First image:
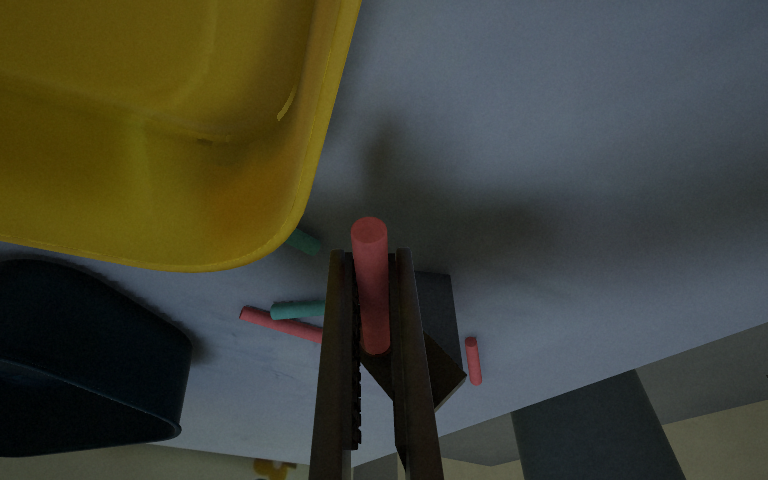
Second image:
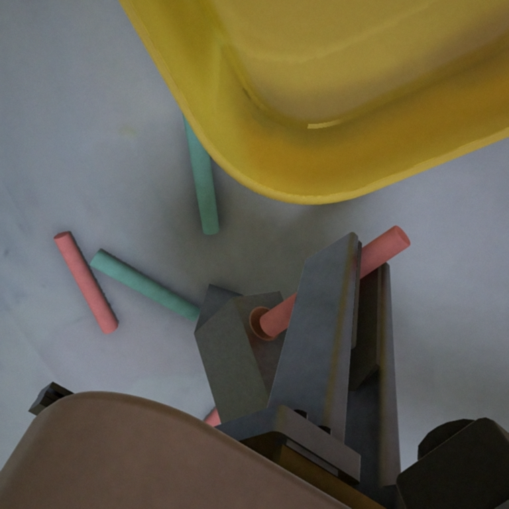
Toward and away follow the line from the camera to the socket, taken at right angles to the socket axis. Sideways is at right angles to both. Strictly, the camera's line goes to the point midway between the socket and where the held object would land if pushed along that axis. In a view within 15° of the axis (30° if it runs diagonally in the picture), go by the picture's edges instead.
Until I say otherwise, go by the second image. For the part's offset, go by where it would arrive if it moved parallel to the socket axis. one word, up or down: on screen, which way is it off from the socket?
down

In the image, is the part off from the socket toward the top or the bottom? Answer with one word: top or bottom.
bottom

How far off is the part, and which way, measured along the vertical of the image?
2 mm toward the bottom

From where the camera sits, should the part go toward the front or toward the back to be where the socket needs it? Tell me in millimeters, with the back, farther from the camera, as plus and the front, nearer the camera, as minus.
+2 mm

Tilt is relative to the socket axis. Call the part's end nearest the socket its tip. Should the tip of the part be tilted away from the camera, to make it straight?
Yes

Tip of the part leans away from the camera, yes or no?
No

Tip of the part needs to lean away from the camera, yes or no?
Yes
